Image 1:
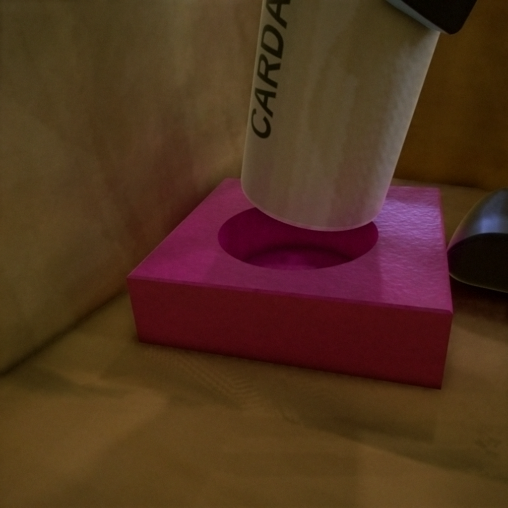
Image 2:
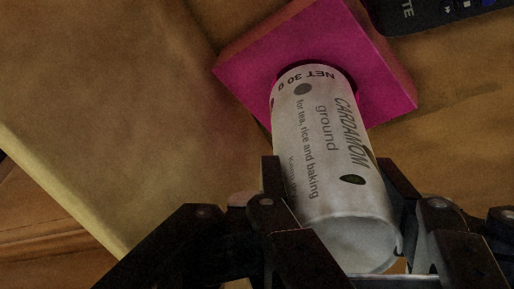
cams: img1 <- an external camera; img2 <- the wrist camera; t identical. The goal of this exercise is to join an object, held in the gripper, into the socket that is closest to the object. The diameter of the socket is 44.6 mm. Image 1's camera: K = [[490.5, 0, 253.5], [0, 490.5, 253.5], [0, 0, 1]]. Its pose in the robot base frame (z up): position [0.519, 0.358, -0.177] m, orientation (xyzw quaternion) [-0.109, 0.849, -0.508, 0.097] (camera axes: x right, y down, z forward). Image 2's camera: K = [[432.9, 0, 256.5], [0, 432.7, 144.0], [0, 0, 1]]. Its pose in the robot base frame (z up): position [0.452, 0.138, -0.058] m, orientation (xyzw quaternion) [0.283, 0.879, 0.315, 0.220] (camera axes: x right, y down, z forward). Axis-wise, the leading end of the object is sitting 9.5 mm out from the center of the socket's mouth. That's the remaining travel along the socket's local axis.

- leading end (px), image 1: [310, 192]
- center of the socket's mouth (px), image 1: [296, 230]
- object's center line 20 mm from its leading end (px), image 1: [325, 124]
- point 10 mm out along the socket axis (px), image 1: [296, 197]
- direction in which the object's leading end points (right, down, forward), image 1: [-0.13, 0.79, 0.60]
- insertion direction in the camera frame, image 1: [0.05, 0.88, 0.46]
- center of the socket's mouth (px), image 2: [313, 96]
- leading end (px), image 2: [310, 98]
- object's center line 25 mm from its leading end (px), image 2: [316, 130]
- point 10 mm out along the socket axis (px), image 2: [311, 109]
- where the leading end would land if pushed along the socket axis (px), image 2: [312, 87]
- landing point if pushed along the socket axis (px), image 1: [310, 223]

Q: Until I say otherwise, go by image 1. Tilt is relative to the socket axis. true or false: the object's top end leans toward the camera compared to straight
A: true

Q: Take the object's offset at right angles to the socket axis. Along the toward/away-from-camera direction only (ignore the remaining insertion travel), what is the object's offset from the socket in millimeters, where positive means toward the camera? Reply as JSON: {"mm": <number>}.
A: {"mm": -5}

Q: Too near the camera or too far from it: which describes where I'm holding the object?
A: Too far from it.

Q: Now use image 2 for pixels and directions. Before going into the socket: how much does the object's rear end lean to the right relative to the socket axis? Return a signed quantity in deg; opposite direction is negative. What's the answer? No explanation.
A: 13

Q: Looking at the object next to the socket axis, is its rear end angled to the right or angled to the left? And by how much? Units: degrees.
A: right, 13°
